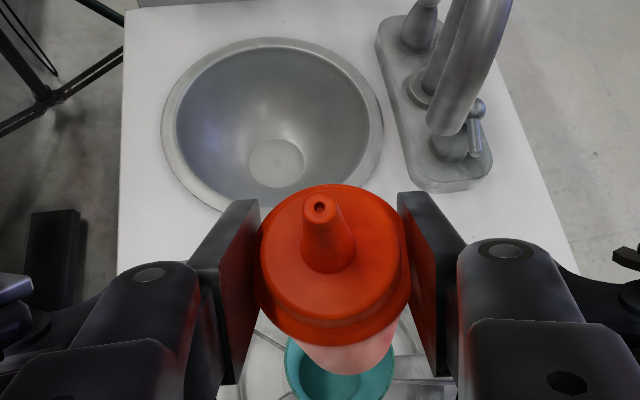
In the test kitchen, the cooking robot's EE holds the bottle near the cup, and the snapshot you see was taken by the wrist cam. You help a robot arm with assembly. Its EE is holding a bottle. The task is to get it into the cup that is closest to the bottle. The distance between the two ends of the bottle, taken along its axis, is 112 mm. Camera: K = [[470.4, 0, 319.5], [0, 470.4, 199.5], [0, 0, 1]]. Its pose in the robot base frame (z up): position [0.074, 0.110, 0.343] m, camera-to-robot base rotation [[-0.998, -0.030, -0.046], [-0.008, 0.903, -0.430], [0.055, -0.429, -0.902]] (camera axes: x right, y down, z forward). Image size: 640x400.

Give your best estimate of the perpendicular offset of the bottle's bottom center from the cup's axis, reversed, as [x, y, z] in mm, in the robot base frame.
[-0.9, 7.2, 0.0]
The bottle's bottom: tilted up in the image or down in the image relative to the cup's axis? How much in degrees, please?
Up, 1°
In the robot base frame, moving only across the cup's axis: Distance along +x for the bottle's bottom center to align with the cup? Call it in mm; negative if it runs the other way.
-0.9
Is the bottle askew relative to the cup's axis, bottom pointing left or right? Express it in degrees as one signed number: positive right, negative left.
8
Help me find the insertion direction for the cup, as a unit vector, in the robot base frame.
[0.00, 0.00, -1.00]
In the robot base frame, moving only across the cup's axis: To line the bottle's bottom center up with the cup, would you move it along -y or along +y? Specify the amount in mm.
+y, 7.2 mm
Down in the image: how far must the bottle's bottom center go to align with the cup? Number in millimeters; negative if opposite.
7.2
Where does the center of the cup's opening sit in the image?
[339, 358]
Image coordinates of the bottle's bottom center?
[346, 325]
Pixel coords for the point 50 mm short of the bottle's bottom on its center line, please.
[339, 296]
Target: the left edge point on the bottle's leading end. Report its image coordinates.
[299, 326]
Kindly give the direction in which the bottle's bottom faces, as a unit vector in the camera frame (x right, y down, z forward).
[0.09, 0.41, 0.91]
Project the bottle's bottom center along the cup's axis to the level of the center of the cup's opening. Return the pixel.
[337, 341]
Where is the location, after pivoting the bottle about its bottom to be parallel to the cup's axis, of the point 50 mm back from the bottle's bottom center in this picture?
[365, 291]
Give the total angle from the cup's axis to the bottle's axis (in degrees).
8°
